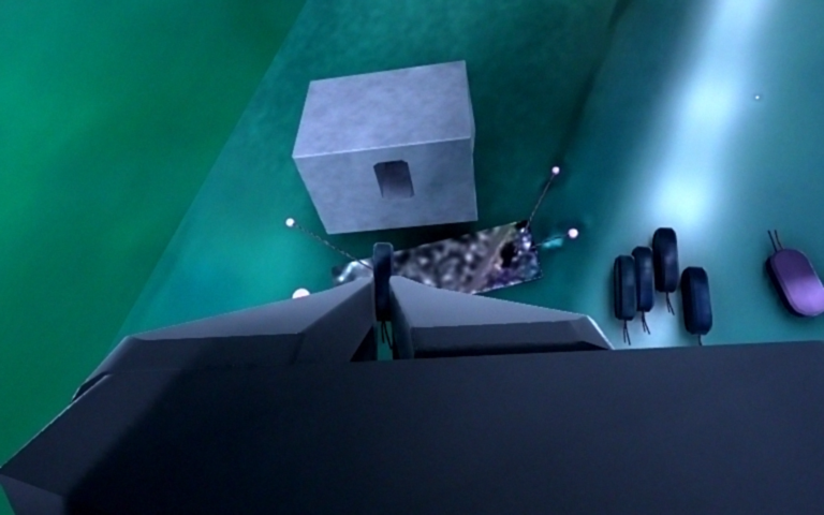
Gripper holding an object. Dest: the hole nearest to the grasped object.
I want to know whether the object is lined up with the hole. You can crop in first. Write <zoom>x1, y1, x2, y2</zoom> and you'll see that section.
<zoom>230, 50, 540, 360</zoom>
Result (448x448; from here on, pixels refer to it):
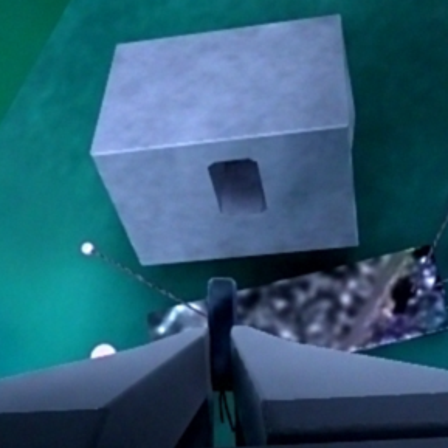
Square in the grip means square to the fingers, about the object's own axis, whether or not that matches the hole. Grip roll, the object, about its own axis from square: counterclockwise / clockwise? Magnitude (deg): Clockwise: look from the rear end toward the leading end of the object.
Clockwise, 5°
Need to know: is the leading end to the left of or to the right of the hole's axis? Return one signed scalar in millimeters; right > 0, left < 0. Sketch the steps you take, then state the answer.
Leading end at [221, 285], hole at [238, 188]
Gap along the axis ≈ 27.2 mm
Pushed straight in, it lands at [228, 184]
Its miss has a component of 10.5 px left
Scale that way ≈ 4.72 px/mm
Offset = 10.5 / 4.72 = 2.2 mm
=> -2.2
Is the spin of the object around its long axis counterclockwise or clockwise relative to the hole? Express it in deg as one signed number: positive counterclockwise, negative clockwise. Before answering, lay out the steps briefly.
Across its leading end, its midline runs from [207, 285] to [234, 285]
Matched to the hole, that would run from [208, 287] to [234, 283]
So it's rolled about 14° clockwise
=> -14
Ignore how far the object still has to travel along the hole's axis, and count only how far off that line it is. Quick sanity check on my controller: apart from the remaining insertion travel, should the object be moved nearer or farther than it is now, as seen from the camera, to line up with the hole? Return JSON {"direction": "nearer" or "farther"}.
{"direction": "farther"}
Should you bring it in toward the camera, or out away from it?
Out away from it
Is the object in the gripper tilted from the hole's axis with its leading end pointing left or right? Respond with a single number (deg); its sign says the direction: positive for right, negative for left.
-4
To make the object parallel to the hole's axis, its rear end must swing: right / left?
Left
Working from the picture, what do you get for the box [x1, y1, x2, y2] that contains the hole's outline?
[208, 158, 266, 216]
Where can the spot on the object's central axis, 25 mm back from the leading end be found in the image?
[223, 404]
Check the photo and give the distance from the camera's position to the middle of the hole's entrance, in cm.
15.3 cm
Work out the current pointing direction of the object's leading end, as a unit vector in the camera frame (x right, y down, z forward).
[-0.05, -0.81, 0.59]
